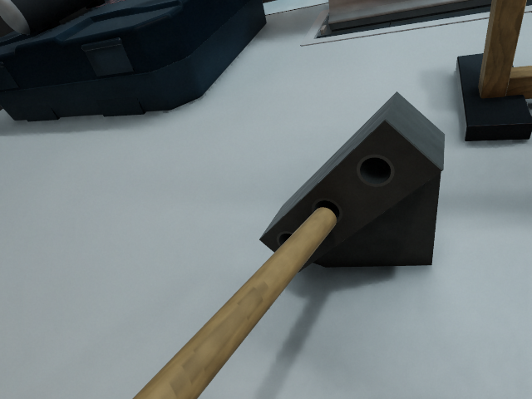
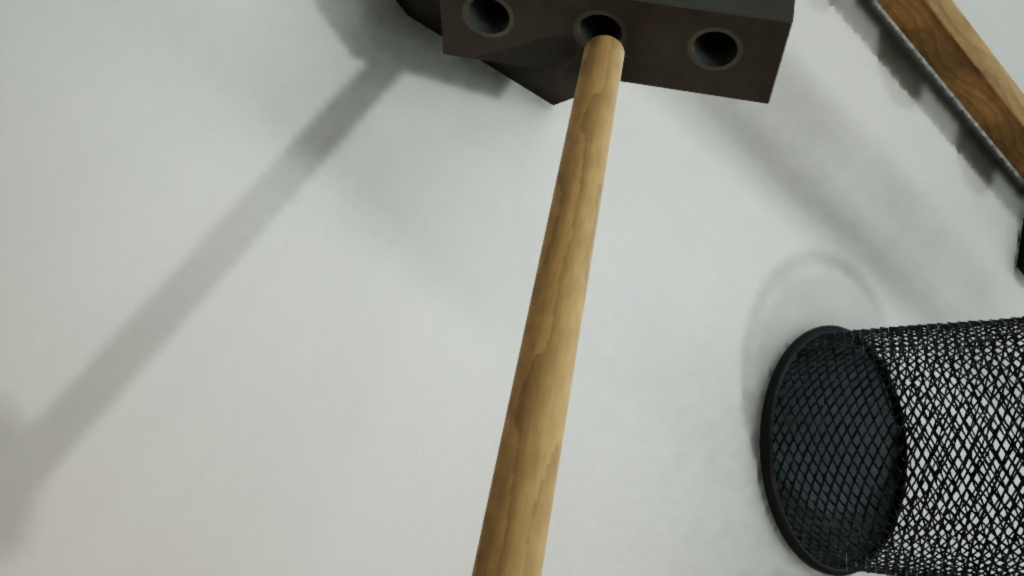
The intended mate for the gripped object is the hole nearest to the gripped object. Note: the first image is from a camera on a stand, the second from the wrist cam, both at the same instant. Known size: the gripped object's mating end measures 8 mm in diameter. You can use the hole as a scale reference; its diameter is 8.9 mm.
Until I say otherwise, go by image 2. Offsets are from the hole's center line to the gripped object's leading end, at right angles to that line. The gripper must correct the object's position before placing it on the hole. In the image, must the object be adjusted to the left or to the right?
To the left

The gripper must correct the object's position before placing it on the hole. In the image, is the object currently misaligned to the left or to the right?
To the right

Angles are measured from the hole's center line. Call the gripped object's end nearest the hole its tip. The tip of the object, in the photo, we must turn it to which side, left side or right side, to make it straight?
right

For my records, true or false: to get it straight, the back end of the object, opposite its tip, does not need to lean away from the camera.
False

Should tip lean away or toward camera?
toward

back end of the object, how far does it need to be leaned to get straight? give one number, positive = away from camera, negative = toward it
+10°
